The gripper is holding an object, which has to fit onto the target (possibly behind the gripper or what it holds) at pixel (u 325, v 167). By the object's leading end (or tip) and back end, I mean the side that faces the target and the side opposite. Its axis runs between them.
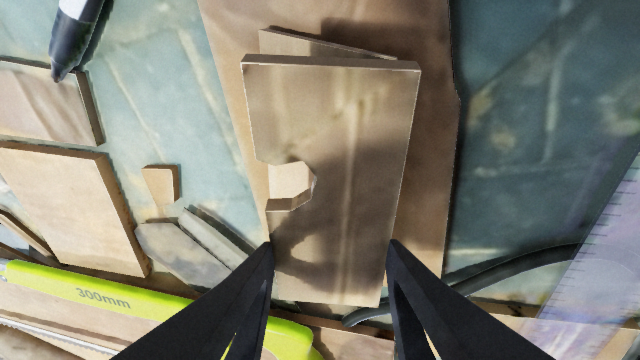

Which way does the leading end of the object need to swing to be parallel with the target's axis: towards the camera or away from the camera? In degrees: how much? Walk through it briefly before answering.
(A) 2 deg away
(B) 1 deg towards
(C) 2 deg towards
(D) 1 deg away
Leading end at (329,208)
10 mm back along its center line: (329,227)
If it were straight, that would be at (324,225)
The difference has a component of 0.6 px away from the camera
At about 2.19 px/mm, that's 0.6 / 2.19 = 0.3 mm
Its back end leans asin(0.3 / 10) = 2° that way, so its leading end points towards the camera
Answer: A
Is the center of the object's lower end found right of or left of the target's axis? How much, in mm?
Right, 7.4 mm
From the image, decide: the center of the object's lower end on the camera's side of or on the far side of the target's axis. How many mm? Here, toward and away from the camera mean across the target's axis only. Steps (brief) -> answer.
Leading end at (329,208), target at (325,167)
Gap along the axis ≈ 20.3 mm
Pushed straight on, it lands at (338,181)
Its miss has a component of 7.9 px away from the camera
Scale that way ≈ 1.99 px/mm
Offset = 7.9 / 1.99 = 4.0 mm
Answer: Far side, 4.0 mm
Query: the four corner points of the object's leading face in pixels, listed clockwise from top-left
(244,54), (418,53), (377,294), (281,292)
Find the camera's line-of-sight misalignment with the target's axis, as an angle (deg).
31 deg
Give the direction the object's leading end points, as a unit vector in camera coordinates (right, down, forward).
[0.03, -0.58, 0.81]
